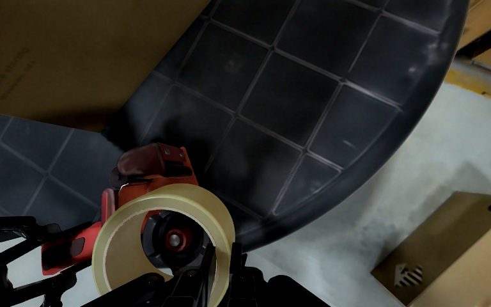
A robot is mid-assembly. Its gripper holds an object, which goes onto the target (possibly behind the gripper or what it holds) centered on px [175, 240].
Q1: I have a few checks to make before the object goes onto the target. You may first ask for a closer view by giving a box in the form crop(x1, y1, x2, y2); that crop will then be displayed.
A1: crop(100, 157, 250, 307)
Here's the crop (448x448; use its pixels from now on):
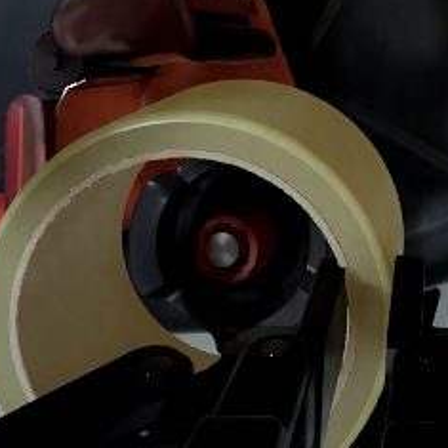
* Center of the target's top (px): (225, 249)
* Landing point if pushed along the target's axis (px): (258, 226)
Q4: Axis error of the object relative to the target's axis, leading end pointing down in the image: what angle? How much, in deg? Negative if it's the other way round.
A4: -6
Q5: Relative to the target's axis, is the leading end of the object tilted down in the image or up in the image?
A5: Up
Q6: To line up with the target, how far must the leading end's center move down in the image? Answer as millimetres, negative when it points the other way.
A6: +7.6
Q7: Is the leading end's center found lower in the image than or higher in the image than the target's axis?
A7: Higher
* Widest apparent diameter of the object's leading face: 316 px
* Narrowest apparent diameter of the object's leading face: 311 px
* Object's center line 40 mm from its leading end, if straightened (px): (177, 285)
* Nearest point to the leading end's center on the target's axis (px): (211, 259)
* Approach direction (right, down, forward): [0.12, 0.09, 0.99]
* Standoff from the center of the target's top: 9.7 mm
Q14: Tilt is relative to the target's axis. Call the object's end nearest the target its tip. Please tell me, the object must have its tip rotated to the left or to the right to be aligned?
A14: To the right.
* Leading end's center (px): (245, 236)
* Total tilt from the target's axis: 9°
